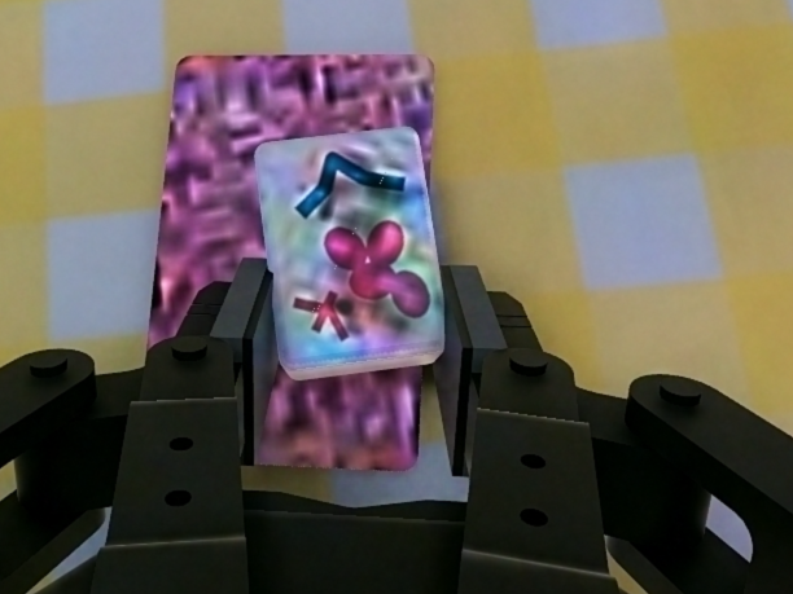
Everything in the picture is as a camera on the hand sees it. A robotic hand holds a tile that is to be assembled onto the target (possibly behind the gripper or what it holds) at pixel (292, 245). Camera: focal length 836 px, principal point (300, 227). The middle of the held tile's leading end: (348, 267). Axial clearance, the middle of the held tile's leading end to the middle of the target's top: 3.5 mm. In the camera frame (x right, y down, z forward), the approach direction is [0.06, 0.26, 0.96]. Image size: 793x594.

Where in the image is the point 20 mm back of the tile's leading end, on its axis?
(348, 242)

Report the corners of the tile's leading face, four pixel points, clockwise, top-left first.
(263, 177), (409, 159), (440, 364), (284, 382)

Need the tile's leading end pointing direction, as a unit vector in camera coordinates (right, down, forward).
[0.06, 0.27, 0.96]

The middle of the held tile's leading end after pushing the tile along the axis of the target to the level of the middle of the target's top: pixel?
(349, 271)

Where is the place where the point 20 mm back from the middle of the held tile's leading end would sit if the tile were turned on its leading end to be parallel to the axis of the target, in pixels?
(348, 243)

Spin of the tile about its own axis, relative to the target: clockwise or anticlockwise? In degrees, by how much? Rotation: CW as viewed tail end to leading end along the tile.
Anticlockwise, 9°

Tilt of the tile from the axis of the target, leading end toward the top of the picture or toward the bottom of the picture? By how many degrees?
0°

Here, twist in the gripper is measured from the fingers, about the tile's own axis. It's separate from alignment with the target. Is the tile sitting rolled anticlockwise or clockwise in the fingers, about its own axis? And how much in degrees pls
Anticlockwise, 9°

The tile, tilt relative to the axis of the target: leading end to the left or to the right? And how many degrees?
0°

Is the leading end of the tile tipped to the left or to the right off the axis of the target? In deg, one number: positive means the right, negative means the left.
0

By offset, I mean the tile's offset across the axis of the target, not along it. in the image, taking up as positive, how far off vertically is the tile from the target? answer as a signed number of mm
-5.6 mm
